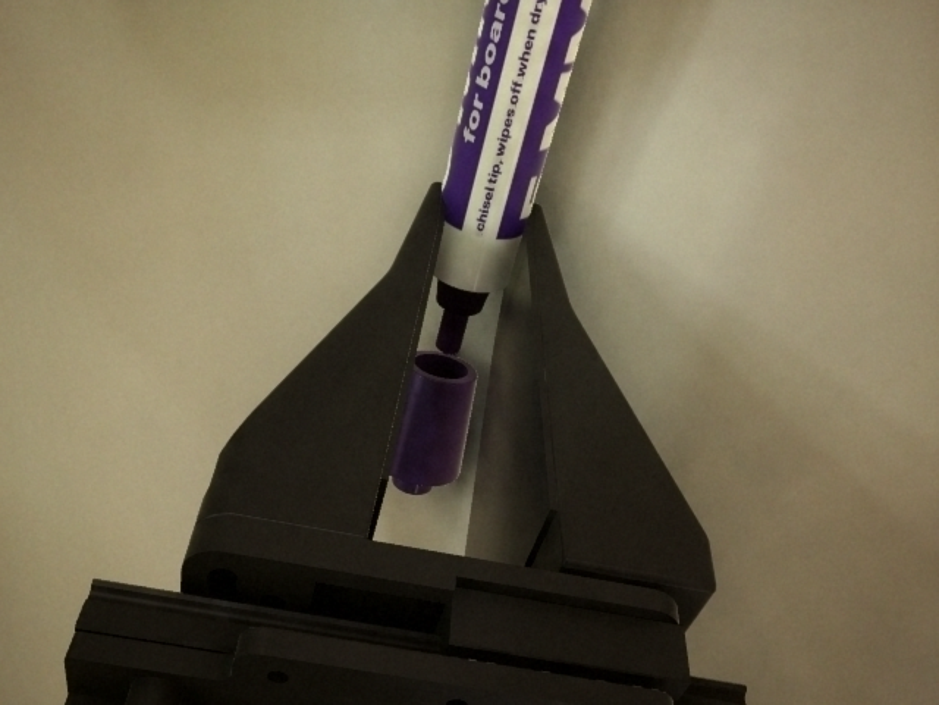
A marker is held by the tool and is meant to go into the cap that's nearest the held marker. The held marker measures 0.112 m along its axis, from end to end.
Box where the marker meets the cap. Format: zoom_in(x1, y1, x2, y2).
zoom_in(280, 180, 550, 450)
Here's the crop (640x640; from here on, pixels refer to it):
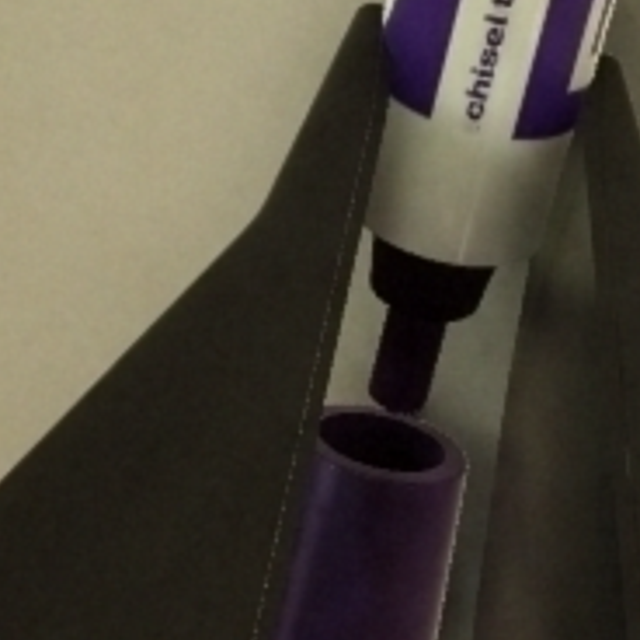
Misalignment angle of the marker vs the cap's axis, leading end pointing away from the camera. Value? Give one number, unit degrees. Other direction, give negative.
+9.5
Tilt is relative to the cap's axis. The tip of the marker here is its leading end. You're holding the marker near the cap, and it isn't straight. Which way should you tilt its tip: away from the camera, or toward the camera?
toward
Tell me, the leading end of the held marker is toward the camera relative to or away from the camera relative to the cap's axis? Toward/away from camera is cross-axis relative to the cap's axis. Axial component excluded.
toward
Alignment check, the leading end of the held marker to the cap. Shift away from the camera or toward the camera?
away
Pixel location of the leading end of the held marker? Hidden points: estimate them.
(392, 414)
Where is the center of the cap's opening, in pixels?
(381, 441)
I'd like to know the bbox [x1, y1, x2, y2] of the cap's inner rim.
[317, 412, 444, 472]
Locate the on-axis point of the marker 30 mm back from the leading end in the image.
(476, 90)
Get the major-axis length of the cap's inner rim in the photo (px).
131 px
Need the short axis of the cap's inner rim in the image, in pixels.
52 px
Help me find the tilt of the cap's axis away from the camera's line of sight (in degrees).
66.8 deg
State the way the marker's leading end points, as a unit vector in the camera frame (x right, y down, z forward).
[-0.23, 0.82, 0.52]
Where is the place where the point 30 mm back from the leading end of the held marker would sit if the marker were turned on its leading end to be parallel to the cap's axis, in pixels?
(477, 69)
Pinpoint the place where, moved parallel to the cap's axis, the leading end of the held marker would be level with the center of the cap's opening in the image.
(381, 457)
